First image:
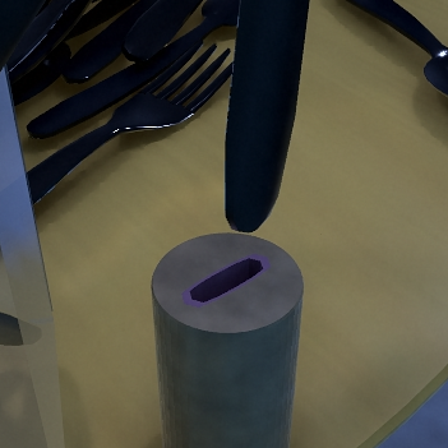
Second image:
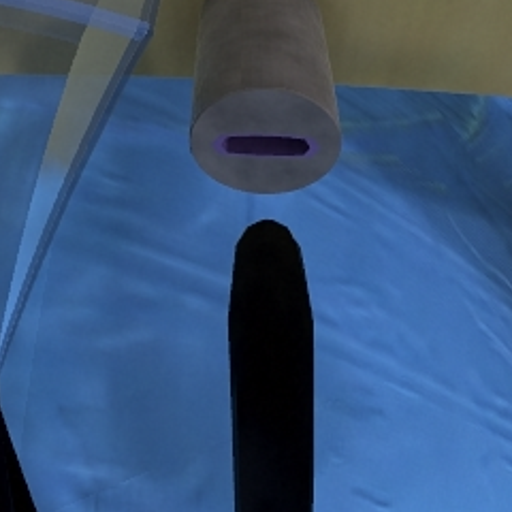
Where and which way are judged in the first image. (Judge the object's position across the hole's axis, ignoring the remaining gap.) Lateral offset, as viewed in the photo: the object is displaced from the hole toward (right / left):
Right

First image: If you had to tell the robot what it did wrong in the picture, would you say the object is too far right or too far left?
I'd say it's too far right.

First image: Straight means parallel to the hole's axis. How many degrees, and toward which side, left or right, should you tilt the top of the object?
2 degrees, left

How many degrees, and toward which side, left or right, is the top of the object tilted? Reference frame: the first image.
2 degrees, right

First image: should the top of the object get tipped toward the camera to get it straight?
no

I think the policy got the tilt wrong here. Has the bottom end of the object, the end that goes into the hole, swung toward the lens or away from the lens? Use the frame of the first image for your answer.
away

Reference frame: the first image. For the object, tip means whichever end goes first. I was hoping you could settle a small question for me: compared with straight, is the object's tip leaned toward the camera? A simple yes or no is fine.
No

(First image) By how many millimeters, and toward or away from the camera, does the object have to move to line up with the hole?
3.9 mm away from the camera.
